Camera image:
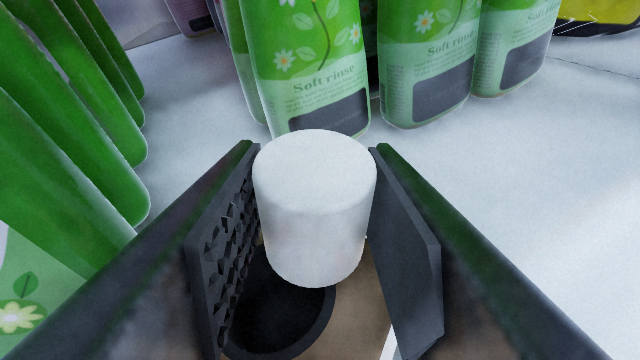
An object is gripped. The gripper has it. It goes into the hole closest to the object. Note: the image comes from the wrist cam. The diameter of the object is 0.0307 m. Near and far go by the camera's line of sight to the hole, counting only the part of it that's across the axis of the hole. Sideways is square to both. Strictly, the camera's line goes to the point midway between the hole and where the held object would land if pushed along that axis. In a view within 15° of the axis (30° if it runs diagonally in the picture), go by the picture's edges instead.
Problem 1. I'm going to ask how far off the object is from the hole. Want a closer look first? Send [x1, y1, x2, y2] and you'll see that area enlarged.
[170, 80, 450, 360]
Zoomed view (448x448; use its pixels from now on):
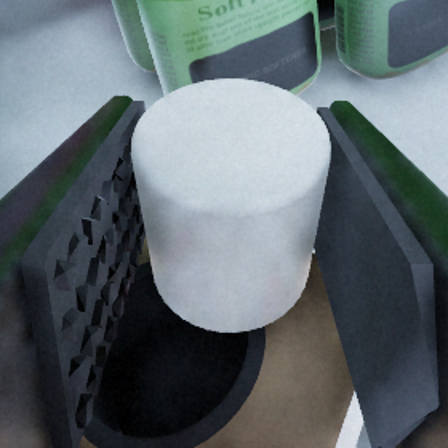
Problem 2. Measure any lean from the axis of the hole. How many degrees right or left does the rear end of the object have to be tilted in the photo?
9° left.
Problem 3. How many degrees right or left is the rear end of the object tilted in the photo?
9° right.
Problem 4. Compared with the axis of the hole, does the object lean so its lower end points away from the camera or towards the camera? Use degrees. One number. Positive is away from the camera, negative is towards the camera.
6
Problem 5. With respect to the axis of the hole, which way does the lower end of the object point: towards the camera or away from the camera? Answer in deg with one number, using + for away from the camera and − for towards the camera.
6
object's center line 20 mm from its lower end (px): x=231, y=194
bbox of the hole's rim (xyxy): [79, 268, 247, 437]
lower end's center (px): x=231, y=261
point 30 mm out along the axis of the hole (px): x=104, y=245
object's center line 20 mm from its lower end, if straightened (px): x=209, y=193
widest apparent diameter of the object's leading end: 155 px
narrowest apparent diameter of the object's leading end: 132 px
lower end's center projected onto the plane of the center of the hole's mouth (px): x=234, y=272
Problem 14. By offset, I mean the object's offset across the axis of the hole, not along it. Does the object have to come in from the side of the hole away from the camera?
Yes
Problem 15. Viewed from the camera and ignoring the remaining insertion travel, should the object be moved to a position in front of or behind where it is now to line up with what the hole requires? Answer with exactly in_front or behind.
in_front
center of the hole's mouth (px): x=163, y=341
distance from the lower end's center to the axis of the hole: 19 mm
